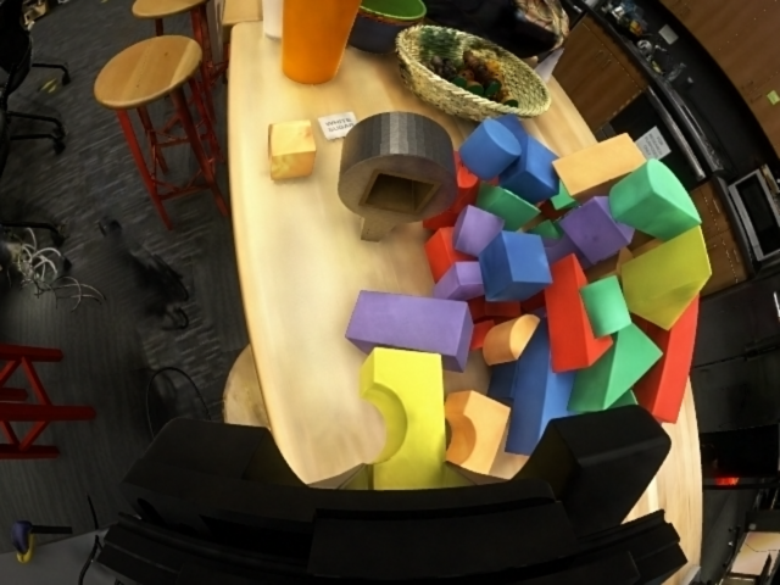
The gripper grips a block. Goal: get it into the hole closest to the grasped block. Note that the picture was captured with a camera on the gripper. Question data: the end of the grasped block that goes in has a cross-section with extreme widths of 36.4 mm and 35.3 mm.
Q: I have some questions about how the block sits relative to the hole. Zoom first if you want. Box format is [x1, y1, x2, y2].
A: [150, 50, 620, 520]
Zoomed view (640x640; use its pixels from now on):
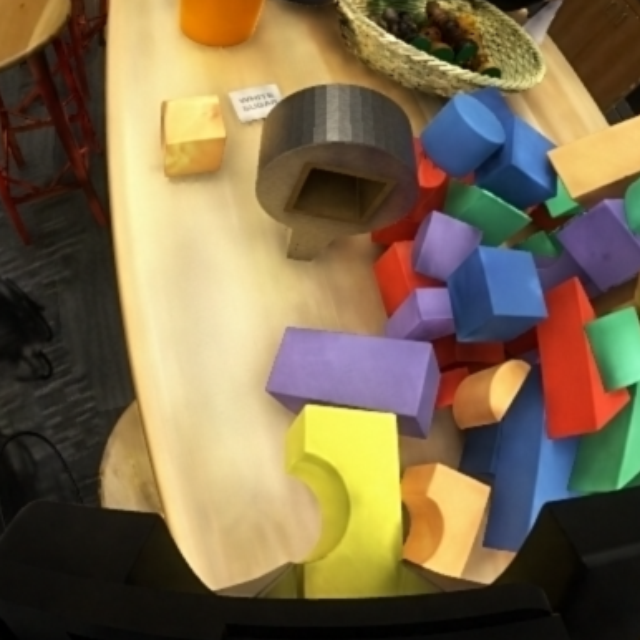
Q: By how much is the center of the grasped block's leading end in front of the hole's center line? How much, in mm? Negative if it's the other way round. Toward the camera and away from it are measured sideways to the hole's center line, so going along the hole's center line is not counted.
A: 0
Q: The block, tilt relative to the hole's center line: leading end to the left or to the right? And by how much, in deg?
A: Left, 1 deg
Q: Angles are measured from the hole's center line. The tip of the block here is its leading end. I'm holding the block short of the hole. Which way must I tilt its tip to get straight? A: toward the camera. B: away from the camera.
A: A
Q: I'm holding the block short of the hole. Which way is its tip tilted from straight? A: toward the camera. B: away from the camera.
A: B
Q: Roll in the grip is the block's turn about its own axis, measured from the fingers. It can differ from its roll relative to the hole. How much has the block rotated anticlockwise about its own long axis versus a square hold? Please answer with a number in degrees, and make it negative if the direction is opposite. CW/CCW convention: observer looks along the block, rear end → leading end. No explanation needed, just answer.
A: -19
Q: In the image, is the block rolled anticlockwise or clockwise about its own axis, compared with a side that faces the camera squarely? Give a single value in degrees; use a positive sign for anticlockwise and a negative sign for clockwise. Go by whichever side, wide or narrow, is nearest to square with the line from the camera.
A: -19
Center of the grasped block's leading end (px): [338, 423]
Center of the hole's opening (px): [337, 196]
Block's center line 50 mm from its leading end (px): [339, 546]
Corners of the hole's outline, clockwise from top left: [311, 167], [387, 183], [359, 221], [291, 209]
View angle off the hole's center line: 55 deg
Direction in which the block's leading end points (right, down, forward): [0.00, -0.85, 0.53]
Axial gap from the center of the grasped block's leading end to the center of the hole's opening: 110 mm
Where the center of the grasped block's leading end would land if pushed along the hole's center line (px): [336, 195]
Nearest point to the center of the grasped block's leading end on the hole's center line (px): [339, 423]
